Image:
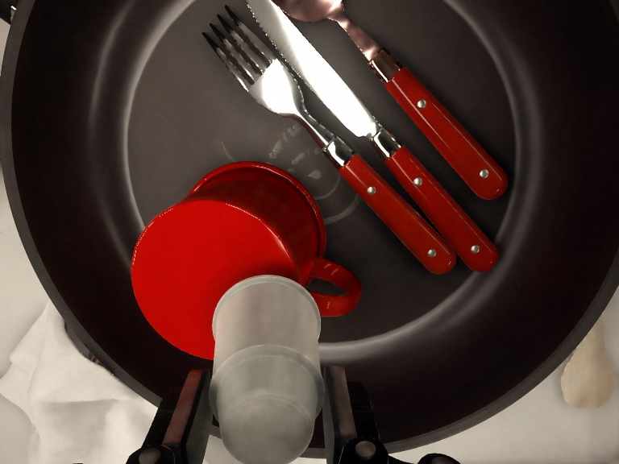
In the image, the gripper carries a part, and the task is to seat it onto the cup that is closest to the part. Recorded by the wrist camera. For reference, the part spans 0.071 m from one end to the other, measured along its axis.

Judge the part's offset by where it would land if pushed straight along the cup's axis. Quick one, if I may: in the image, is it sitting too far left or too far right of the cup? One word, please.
right
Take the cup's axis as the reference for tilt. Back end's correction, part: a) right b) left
b
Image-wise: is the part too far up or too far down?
Too far down
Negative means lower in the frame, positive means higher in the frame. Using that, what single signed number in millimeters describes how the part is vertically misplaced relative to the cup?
-10.8 mm
